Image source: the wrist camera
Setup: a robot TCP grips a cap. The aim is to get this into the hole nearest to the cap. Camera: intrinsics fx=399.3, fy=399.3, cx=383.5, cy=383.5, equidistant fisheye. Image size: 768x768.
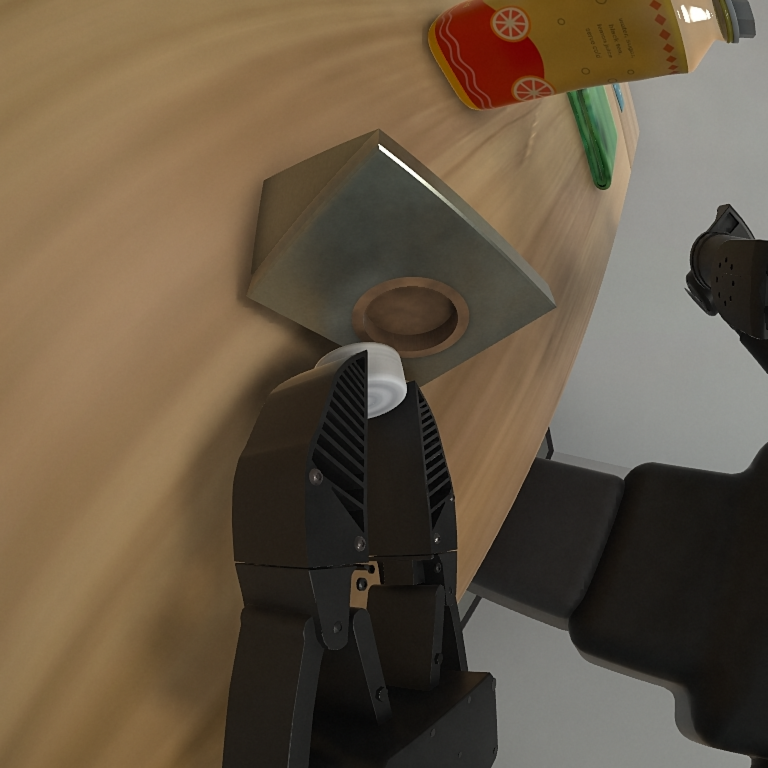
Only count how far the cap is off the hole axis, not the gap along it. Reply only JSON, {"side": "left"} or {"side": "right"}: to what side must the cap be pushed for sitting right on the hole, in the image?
{"side": "right"}
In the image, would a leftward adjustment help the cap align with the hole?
No
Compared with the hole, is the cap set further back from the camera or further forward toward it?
Further back
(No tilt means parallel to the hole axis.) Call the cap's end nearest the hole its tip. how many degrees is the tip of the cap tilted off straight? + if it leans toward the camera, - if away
+4.5°
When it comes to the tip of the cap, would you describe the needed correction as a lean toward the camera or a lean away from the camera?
Away
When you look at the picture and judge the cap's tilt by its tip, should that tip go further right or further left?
The tip should go further right.
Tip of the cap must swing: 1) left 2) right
2
